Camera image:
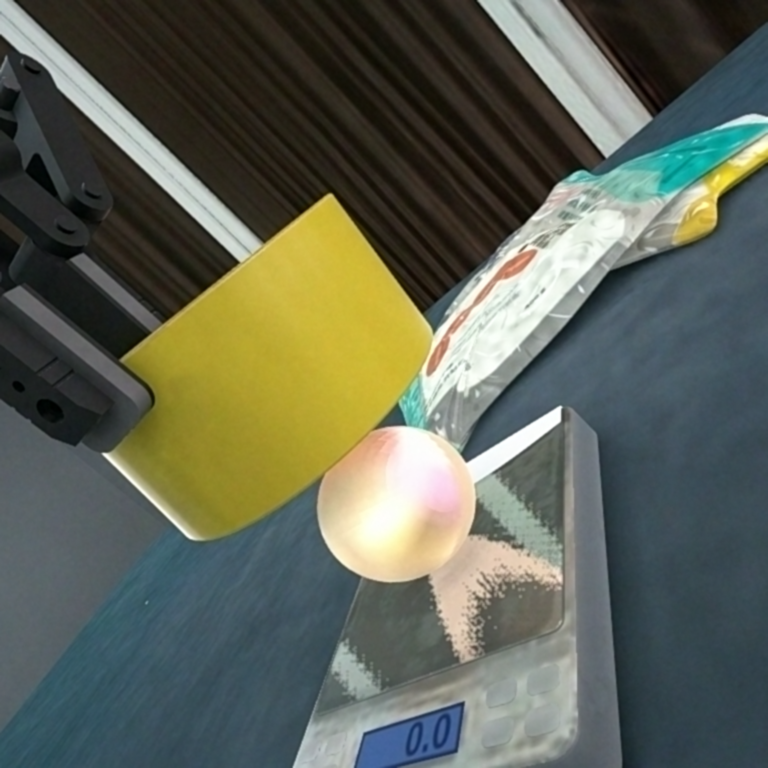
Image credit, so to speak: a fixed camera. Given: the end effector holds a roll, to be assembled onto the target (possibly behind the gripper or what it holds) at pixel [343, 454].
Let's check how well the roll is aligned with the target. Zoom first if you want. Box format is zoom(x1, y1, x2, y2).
zoom(140, 220, 480, 560)
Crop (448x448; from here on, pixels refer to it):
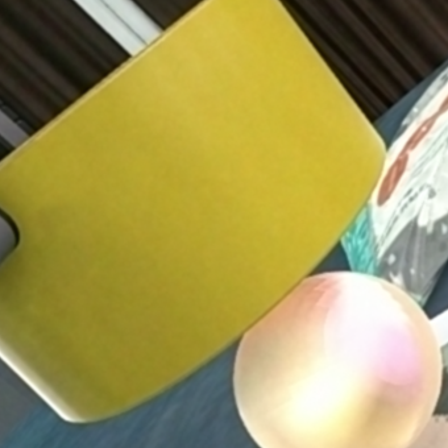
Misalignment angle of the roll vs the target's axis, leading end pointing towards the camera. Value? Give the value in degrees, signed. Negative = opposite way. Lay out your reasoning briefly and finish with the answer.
If it were straight, the roll would be seen about 81° from end-on
It's seen about 75° from end-on
Its back end leans 81 - 75 = 6° closer to the camera, so its leading end points farther from the camera
=> -6
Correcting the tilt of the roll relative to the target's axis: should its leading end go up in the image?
yes
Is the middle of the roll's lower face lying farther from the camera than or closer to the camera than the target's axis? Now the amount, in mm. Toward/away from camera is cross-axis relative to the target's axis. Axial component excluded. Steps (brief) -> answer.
Leading end at [220, 265], target at [267, 309]
Gap along the axis ≈ 14.9 mm
Pushed straight on, it lands at [263, 304]
Its miss has a component of 6.6 px farther from the camera
Scale that way ≈ 0.91 px/mm
Offset = 6.6 / 0.91 = 7.3 mm
=> farther, 7.3 mm
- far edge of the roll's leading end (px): [190, 235]
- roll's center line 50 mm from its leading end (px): [84, 108]
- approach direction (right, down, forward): [0.71, 0.67, 0.20]
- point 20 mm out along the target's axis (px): [207, 255]
